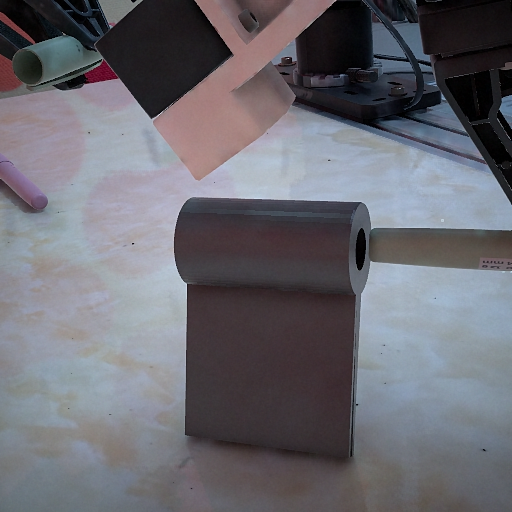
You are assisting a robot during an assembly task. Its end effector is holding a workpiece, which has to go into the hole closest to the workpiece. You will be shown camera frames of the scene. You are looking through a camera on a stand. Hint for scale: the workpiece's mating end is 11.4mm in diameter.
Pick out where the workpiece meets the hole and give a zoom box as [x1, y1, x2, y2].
[310, 170, 500, 360]
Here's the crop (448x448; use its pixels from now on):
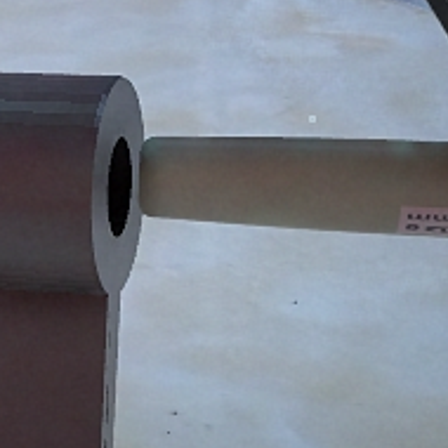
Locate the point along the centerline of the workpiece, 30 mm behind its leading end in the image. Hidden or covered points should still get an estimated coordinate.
(393, 187)
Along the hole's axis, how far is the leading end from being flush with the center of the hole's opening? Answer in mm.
2.7 mm
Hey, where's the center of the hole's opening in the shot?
(119, 187)
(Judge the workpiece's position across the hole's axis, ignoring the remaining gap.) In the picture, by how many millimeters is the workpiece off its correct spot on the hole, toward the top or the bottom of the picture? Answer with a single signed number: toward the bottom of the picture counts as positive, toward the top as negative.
-1.4 mm
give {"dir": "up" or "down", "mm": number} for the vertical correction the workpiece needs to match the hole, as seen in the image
{"dir": "down", "mm": 1.4}
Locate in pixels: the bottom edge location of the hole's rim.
(117, 237)
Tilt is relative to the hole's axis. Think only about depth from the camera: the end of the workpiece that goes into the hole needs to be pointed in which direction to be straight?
Away from the camera
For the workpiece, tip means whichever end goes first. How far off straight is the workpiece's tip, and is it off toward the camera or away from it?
13°, toward the camera
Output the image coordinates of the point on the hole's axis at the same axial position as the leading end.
(141, 188)
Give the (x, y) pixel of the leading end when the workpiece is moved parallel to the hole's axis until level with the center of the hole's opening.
(117, 175)
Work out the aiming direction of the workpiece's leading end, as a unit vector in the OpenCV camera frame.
[-0.99, -0.05, 0.14]
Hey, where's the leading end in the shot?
(138, 176)
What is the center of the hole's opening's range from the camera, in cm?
25.1 cm
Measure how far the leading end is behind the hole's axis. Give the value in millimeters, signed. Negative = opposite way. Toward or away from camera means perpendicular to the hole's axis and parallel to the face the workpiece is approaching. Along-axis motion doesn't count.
-1.5
